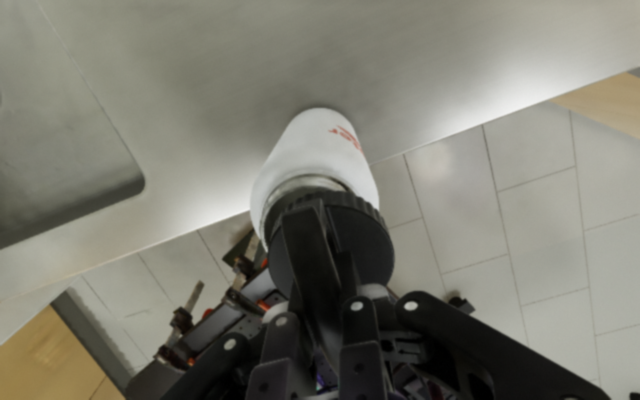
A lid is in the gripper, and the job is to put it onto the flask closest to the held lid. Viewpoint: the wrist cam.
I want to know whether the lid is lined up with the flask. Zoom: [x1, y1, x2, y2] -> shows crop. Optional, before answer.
[190, 140, 450, 400]
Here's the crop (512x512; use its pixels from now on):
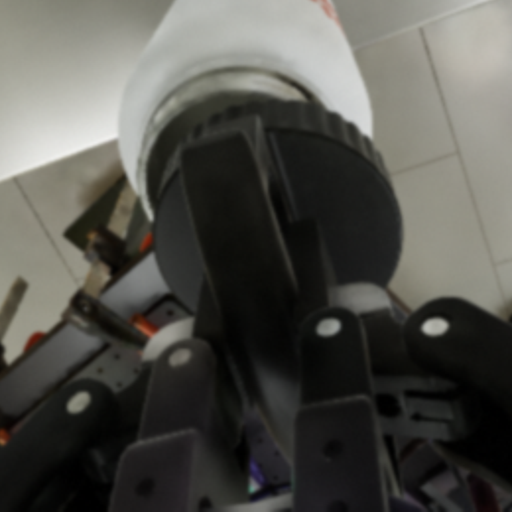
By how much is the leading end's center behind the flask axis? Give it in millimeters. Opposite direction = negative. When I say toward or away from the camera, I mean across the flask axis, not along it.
4.7
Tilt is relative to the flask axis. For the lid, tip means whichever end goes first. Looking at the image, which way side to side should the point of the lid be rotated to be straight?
Left
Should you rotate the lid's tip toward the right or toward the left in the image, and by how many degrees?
Toward the left, 2°
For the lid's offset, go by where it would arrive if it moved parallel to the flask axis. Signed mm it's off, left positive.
-11.0 mm
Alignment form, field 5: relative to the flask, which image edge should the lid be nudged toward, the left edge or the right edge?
Left edge
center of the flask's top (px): (240, 185)
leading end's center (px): (276, 203)
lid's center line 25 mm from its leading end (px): (274, 250)
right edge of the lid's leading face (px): (392, 209)
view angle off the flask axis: 28°
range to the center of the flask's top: 19.8 cm
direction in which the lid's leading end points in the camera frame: [0.05, -0.38, 0.92]
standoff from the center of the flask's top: 2.0 mm
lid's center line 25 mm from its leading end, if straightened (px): (277, 250)
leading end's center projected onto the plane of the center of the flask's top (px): (276, 200)
